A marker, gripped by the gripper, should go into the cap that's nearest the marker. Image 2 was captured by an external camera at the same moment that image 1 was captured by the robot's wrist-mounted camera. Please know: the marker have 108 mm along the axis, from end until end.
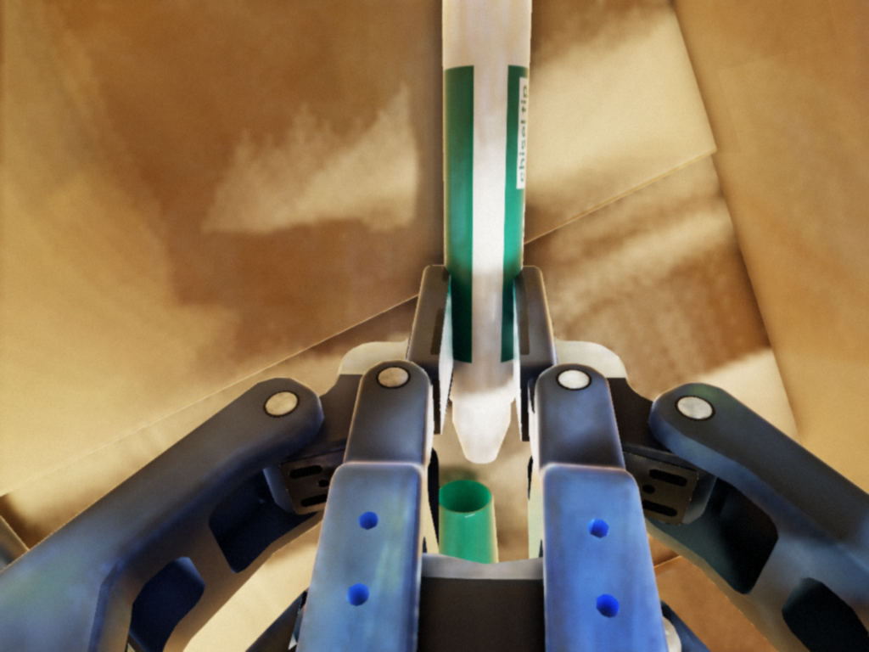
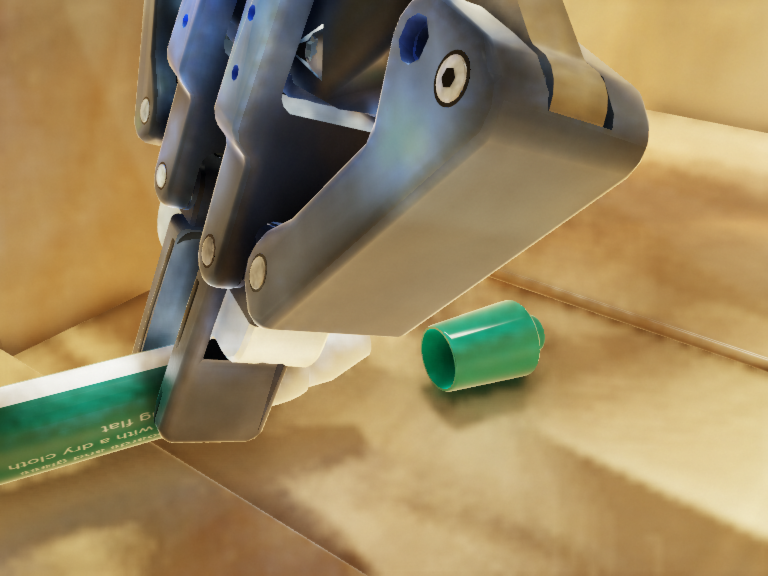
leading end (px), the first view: [480, 455]
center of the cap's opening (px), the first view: [464, 495]
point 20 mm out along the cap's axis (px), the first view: [462, 432]
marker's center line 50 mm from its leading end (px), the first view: [483, 261]
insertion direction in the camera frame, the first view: [0.04, 0.94, 0.33]
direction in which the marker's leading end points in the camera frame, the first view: [0.01, 0.96, 0.29]
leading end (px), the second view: [363, 338]
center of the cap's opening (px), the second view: [438, 358]
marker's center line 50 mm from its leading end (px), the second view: [140, 398]
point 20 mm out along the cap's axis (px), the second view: [362, 379]
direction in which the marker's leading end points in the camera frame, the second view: [0.89, -0.22, 0.40]
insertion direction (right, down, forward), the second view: [0.88, -0.20, 0.44]
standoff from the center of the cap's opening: 18.1 mm
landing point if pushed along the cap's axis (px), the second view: [431, 321]
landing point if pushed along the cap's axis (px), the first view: [481, 514]

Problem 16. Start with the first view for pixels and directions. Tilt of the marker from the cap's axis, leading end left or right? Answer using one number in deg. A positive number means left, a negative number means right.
1.2

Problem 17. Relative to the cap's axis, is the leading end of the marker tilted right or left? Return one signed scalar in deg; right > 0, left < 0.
-1.2

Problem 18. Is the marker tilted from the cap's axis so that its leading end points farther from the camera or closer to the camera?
closer

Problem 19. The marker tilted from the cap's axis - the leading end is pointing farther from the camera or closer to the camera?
closer

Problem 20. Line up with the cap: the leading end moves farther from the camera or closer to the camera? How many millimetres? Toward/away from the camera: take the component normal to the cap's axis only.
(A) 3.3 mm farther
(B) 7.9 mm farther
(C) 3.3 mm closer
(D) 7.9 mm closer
B

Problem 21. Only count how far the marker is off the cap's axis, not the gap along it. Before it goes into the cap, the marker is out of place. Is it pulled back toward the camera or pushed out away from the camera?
Pulled back
